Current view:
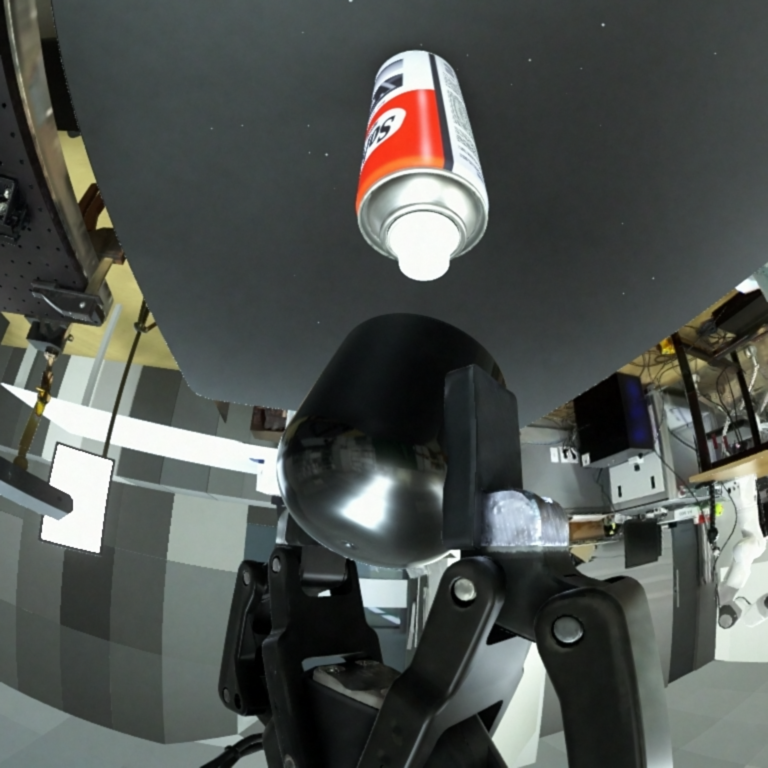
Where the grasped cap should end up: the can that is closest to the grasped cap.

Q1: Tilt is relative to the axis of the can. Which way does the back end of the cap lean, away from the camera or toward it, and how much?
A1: Toward the camera, 22 degrees.
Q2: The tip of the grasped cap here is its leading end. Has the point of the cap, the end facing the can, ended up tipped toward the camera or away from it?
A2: Away from it
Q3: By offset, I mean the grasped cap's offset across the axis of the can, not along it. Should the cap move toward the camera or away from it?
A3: toward
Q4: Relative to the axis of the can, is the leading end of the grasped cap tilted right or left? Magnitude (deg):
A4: 16° right
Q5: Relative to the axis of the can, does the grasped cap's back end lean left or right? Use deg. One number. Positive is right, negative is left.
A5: -16
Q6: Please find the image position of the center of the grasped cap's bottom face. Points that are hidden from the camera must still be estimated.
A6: [419, 388]
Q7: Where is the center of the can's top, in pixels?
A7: [424, 266]
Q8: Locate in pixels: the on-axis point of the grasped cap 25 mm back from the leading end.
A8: [390, 452]
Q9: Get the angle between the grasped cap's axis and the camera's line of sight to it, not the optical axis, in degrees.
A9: 47
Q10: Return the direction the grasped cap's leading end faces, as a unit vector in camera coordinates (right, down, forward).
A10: [0.35, -0.66, 0.66]
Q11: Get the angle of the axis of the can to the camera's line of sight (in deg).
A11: 48
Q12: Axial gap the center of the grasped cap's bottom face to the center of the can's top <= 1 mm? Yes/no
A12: No
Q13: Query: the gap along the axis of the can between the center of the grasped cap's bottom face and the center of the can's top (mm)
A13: 45.2
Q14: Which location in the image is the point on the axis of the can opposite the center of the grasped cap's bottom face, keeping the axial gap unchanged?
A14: [425, 384]
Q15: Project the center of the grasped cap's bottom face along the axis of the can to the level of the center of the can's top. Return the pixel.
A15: [418, 271]
